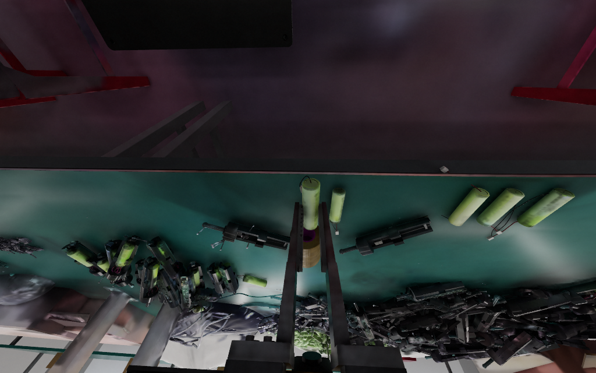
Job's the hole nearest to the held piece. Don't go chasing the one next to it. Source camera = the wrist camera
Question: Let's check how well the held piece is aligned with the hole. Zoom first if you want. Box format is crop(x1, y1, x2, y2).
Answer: crop(260, 170, 360, 270)
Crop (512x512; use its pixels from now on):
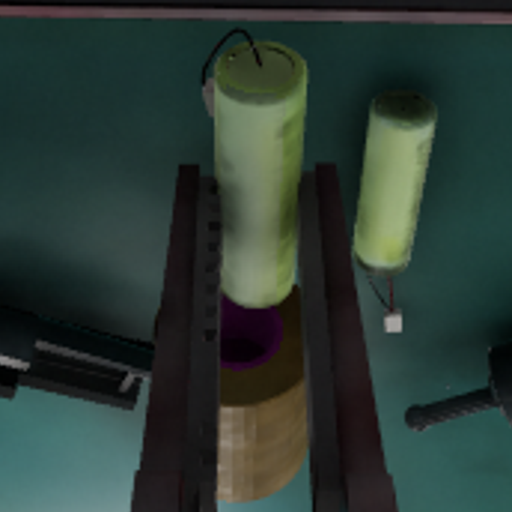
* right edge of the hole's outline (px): (276, 329)
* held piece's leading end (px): (255, 280)
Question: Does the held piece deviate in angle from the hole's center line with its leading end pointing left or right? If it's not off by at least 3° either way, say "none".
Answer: none
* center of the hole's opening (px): (236, 328)
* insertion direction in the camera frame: [0.02, 0.75, 0.66]
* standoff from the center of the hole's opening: 10 mm
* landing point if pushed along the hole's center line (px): (254, 313)
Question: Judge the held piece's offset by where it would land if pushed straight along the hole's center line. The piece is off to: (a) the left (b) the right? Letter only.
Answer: b
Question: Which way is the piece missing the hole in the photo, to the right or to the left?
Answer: It's missing it to the right.
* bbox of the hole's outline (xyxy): [198, 295, 275, 363]
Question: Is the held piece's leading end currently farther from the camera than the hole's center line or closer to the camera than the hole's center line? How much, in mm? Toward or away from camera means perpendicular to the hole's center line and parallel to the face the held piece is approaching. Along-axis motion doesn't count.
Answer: 4 mm farther
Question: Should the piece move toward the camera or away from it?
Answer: toward
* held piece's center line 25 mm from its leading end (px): (257, 188)
